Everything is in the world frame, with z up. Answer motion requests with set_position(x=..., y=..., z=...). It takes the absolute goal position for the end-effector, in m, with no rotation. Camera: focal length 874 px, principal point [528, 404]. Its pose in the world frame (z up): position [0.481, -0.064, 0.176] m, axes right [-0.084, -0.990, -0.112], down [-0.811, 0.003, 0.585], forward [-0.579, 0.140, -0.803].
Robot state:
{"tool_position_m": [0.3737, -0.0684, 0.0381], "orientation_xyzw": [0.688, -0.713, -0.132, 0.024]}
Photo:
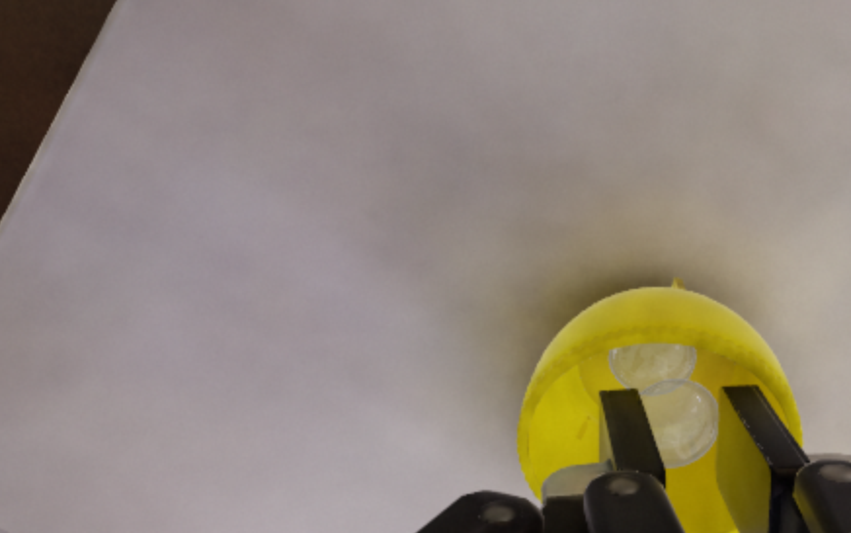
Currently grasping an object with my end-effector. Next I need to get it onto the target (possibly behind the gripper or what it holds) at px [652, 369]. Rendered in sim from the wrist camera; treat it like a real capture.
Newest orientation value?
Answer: [0.688, -0.713, -0.132, 0.024]
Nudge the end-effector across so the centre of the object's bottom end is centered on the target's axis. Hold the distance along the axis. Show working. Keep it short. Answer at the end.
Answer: Now at [0.3737, -0.0684, 0.0381]
Move by [-0.0044, 0.0035, 0.0000]
x: 0.3737 - 0.0044 = 0.3693
y: -0.0684 + 0.0035 = -0.0649
z: 0.0381 + 0.0000 = 0.0381
=> set_position(x=0.3693, y=-0.0649, z=0.0381)
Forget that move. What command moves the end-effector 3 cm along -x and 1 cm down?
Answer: set_position(x=0.3437, y=-0.0684, z=0.0281)
